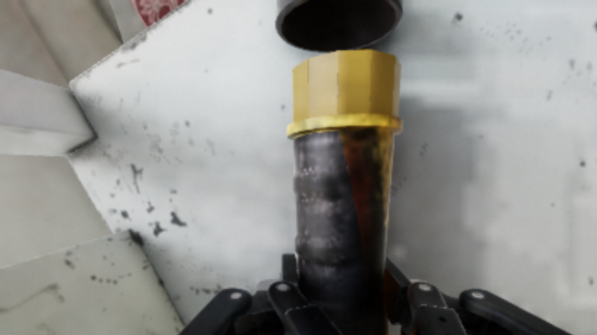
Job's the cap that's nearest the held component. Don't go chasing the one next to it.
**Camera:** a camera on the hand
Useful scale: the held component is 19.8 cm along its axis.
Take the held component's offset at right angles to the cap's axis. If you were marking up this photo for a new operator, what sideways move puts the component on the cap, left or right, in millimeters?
Left, 3.6 mm
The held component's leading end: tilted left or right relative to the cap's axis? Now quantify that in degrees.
Left, 1 degree
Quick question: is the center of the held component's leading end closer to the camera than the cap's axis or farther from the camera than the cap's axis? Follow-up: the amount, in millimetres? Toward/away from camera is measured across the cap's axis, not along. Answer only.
Closer, 1.0 mm
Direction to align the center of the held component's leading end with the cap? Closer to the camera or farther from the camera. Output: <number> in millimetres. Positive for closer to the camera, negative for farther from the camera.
-1.0
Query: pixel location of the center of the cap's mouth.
[336, 27]
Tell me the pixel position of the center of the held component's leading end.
[344, 72]
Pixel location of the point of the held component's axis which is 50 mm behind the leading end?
[341, 190]
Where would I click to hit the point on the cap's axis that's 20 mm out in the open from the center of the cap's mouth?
[335, 79]
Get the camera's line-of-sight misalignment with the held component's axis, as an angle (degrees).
73 degrees
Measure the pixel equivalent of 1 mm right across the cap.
2.4
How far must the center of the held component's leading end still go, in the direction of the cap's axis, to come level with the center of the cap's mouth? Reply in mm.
17.6 mm
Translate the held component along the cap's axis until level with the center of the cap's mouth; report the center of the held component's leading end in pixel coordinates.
[345, 25]
